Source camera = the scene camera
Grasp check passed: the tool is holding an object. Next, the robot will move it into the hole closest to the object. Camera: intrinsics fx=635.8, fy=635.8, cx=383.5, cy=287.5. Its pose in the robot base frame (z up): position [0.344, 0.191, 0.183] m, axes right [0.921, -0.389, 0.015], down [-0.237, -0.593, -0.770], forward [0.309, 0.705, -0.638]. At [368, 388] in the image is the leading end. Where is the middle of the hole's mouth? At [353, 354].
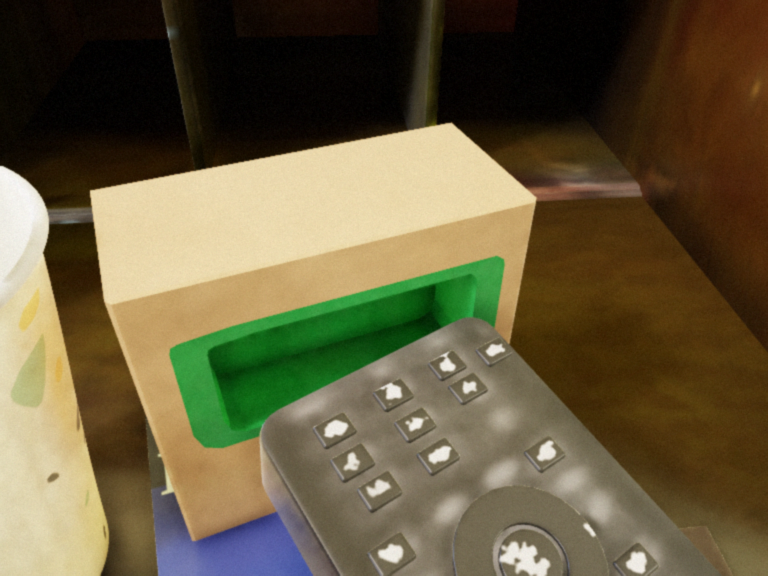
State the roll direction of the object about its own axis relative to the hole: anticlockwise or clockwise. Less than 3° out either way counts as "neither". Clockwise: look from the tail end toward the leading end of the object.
neither
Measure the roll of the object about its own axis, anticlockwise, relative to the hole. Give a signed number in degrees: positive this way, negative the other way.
-1.3
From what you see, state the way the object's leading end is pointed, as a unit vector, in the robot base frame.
[-0.21, 0.96, 0.19]
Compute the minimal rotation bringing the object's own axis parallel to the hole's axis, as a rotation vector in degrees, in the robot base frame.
[-11, 0, -12]
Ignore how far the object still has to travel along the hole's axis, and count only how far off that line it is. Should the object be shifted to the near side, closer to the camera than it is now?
Yes
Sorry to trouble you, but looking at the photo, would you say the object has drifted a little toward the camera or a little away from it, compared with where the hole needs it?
away
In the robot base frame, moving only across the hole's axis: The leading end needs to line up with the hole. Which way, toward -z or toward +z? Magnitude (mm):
+z, 4.5 mm
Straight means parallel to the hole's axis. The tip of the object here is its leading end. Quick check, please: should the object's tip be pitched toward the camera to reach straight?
No
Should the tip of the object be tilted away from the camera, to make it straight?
Yes
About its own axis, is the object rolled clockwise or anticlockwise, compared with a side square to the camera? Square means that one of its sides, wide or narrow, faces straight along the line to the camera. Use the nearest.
Clockwise
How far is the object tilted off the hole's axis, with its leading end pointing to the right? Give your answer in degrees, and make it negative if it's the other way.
-7.7
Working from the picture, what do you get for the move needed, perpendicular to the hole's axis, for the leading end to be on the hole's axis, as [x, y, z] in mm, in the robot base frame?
[-0.9, 0.0, 4.5]
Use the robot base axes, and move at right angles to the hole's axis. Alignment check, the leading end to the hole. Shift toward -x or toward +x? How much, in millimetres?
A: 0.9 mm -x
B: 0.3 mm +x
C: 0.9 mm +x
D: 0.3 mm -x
A
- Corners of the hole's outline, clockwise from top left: [205, 345], [478, 271], [467, 360], [227, 437]
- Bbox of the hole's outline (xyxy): [205, 271, 478, 437]
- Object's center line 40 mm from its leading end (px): [483, 545]
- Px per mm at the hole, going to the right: 4.5
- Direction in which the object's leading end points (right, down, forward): [-0.56, -0.67, 0.49]
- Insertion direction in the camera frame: [-0.39, -0.59, 0.71]
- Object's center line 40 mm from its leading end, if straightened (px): [452, 548]
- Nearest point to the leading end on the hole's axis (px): [364, 375]
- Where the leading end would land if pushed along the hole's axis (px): [357, 367]
